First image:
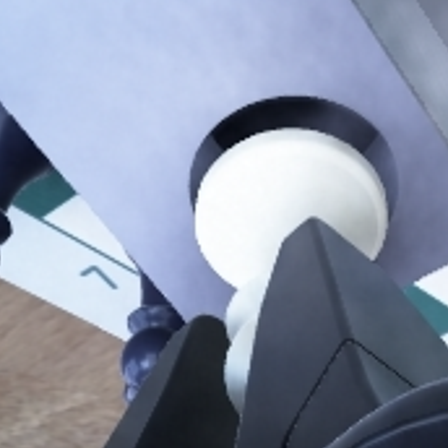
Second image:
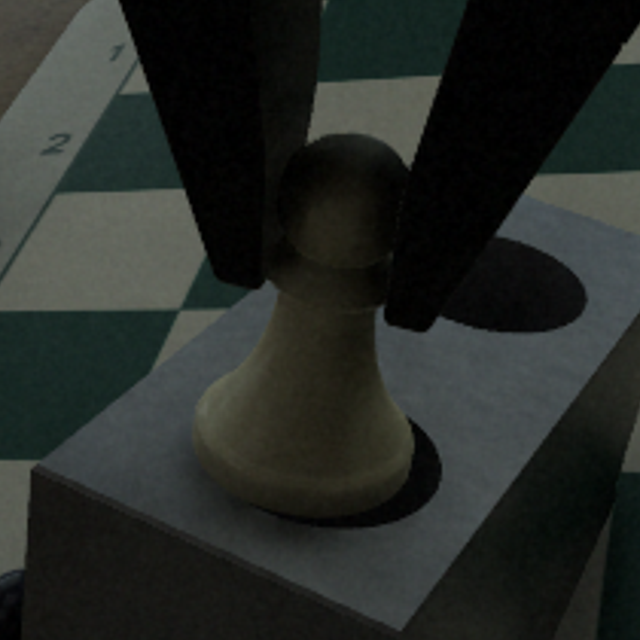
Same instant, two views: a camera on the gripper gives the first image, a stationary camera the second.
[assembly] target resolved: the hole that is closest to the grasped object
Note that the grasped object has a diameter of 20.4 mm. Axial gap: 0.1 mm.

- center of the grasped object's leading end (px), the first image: (292, 206)
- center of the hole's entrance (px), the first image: (294, 187)
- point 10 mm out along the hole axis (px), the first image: (294, 241)
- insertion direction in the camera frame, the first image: [-0.08, -0.44, 0.89]
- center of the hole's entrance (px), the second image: (322, 451)
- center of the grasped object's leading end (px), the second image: (300, 454)
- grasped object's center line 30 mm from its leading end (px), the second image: (351, 165)
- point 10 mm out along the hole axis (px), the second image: (339, 363)
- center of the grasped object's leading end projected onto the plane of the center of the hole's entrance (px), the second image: (299, 455)
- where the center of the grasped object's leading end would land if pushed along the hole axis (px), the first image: (292, 205)
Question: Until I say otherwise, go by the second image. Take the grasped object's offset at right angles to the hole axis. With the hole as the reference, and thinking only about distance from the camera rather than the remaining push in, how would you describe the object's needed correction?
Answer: Further from the camera
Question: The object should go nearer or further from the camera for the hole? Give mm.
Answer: Further, 1.2 mm.
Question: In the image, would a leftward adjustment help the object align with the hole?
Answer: No
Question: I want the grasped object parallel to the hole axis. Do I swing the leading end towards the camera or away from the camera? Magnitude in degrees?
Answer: 0°
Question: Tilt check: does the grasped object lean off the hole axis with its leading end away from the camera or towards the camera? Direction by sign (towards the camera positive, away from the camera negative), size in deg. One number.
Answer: 0
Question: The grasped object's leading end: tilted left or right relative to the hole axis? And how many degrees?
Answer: 0°
